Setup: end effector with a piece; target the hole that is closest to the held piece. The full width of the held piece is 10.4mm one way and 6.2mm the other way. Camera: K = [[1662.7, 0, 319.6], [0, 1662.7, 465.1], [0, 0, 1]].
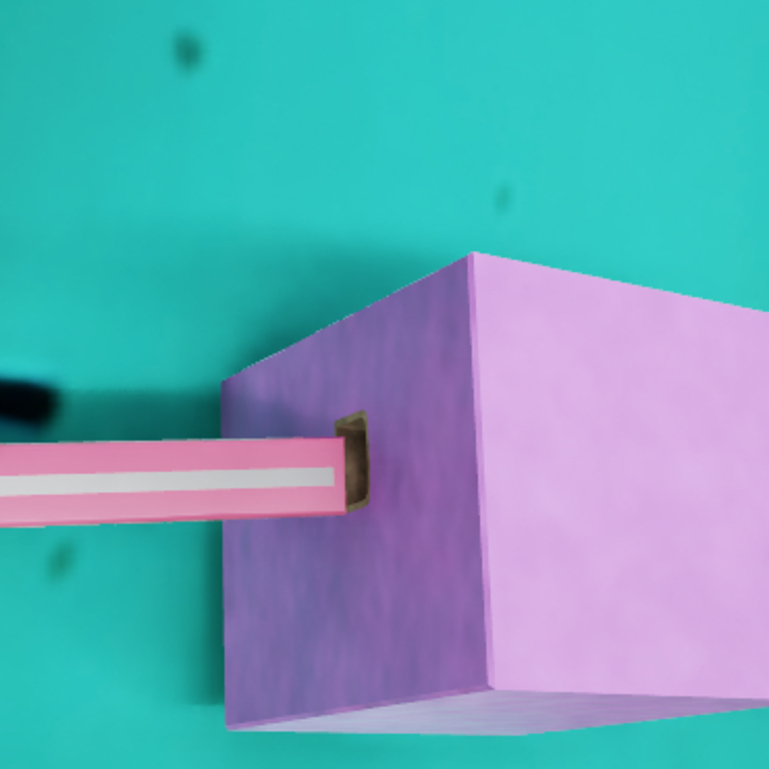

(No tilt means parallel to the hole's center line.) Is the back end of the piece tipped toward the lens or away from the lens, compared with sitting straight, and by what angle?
Away from the lens, 10°

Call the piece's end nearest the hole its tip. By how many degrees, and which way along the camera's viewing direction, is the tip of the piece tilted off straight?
10° toward the camera

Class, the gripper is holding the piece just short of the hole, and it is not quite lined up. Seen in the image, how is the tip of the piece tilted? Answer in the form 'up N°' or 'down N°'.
up 8°

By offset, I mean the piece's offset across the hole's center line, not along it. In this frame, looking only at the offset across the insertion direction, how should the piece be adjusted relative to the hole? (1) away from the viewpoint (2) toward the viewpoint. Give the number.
1

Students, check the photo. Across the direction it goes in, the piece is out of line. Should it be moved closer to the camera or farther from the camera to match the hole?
Farther

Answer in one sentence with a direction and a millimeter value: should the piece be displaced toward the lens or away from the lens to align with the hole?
It should be displaced 4.8 mm away from the lens.

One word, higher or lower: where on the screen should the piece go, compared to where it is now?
higher

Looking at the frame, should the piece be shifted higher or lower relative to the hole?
Higher

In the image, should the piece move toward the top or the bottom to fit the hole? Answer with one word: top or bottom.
top

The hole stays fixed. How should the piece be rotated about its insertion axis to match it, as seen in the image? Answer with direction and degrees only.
counterclockwise 11 degrees

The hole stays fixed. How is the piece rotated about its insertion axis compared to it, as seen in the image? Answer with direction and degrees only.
clockwise 11 degrees

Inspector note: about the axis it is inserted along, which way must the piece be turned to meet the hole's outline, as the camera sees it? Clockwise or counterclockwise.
counterclockwise
